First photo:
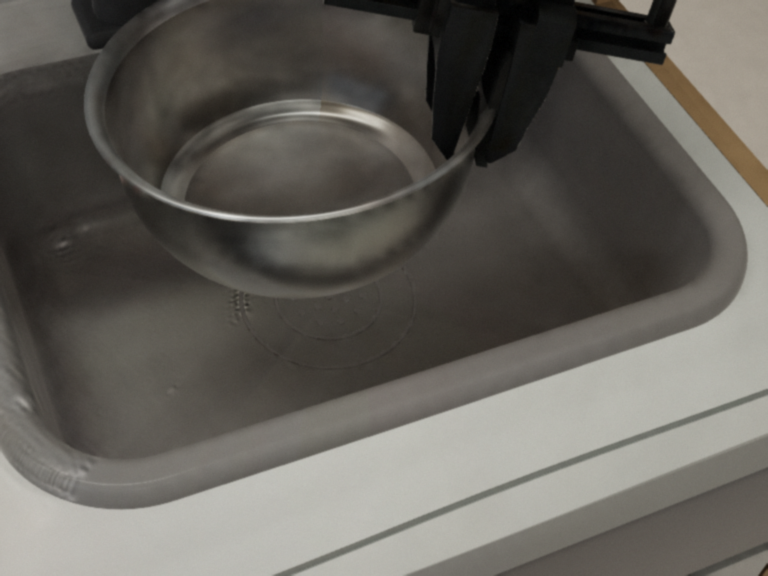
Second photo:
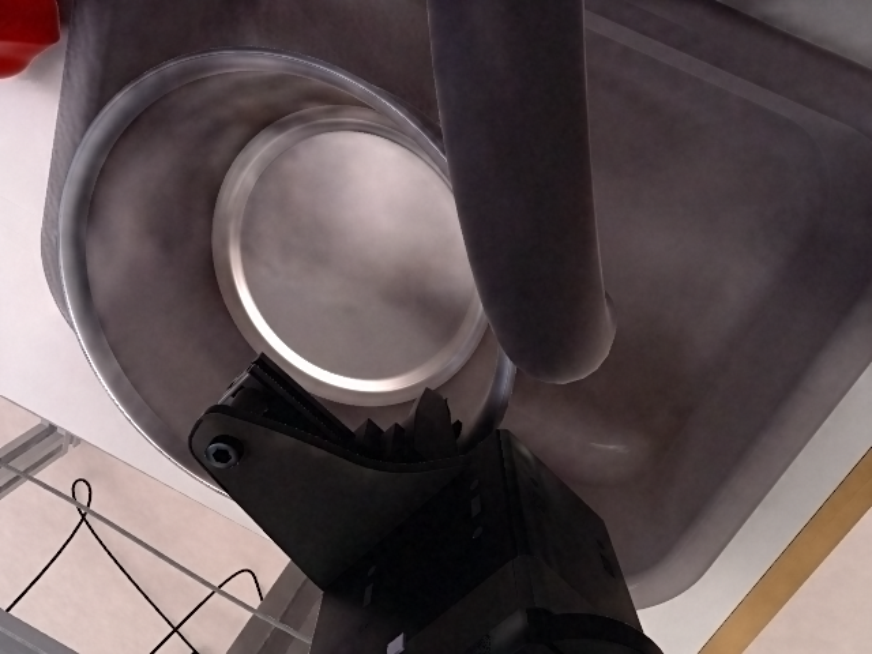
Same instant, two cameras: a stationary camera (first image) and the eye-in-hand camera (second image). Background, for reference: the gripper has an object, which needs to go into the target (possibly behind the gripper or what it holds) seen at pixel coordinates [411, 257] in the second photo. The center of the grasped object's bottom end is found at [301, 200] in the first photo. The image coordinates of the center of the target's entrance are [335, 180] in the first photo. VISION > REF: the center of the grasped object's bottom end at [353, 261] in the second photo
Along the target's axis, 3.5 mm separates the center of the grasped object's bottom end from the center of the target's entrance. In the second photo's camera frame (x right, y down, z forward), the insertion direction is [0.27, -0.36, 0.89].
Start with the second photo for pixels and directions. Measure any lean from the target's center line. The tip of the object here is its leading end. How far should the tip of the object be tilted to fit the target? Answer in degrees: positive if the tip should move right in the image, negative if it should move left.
-1.7°
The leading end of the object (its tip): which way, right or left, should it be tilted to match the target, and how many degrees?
Left, 1.7°
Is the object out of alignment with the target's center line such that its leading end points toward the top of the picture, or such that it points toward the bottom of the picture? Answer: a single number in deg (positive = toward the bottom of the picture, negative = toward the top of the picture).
3.2
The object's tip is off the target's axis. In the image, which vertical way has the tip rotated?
Down
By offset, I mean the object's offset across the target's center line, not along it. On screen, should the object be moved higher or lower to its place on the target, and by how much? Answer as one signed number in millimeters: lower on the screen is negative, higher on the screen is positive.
+1.5 mm
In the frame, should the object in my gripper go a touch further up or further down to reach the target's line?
up
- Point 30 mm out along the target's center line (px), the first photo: [338, 112]
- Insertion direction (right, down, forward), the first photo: [-0.07, 0.63, 0.77]
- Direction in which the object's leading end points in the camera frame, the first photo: [-0.01, 0.65, 0.76]
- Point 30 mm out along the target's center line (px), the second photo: [376, 289]
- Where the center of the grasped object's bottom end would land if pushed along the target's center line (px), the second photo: [358, 258]
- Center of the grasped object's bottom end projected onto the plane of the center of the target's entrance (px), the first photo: [301, 208]
